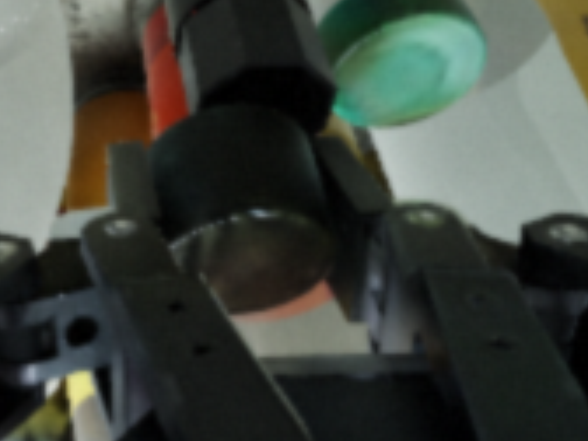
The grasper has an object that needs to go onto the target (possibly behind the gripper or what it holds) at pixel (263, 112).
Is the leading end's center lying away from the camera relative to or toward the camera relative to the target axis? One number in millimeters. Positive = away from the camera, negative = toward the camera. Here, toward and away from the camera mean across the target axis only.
7.4

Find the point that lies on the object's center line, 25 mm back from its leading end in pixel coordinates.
(245, 266)

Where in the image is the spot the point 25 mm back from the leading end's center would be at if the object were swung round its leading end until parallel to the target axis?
(245, 268)

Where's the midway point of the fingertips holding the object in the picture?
(219, 179)

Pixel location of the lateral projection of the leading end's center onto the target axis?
(268, 129)

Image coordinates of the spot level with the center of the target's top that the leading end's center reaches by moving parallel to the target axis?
(219, 148)

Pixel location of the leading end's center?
(223, 164)
